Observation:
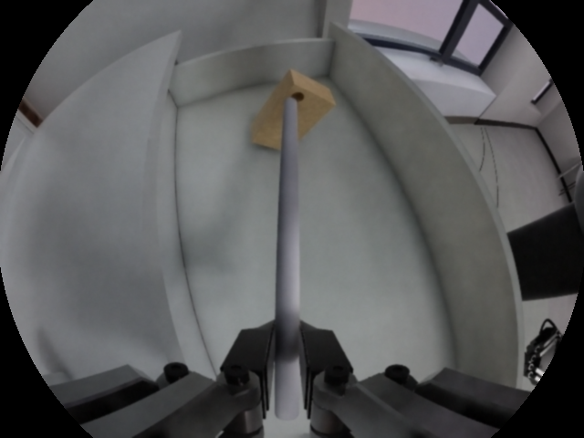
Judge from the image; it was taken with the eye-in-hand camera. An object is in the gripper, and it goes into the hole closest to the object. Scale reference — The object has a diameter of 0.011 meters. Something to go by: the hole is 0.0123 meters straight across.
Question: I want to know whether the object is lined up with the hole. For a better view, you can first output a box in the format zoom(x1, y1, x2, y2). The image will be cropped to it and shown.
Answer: zoom(240, 40, 340, 140)
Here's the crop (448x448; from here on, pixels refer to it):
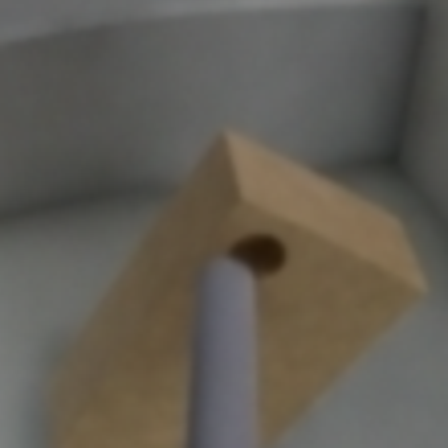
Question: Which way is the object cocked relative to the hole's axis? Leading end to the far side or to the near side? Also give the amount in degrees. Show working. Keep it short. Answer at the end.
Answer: Leading end at (224, 276)
30 mm back along its center line: (223, 363)
If it were straight, that would be at (245, 380)
The difference has a component of 18.6 px to the near side
At about 3.98 px/mm, that's 18.6 / 3.98 = 4.7 mm
Its tail end leans asin(4.7 / 30) = 9° that way, so its leading end points to the far side
Answer: far side, 9°
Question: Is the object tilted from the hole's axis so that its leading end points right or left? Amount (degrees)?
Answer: right, 6°
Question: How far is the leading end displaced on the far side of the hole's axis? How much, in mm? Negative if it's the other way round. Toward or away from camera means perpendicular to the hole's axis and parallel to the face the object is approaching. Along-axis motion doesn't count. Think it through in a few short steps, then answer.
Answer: Leading end at (224, 276), hole at (256, 257)
Gap along the axis ≈ 11.2 mm
Pushed straight in, it lands at (218, 244)
Its miss has a component of 20.2 px to the near side
Scale that way ≈ 3.69 px/mm
Offset = 20.2 / 3.69 = 5.5 mm
Answer: -5.5
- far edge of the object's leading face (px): (229, 299)
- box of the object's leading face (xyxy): [197, 253, 252, 299]
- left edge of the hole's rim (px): (227, 263)
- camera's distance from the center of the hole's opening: 20.0 cm
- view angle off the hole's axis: 38°
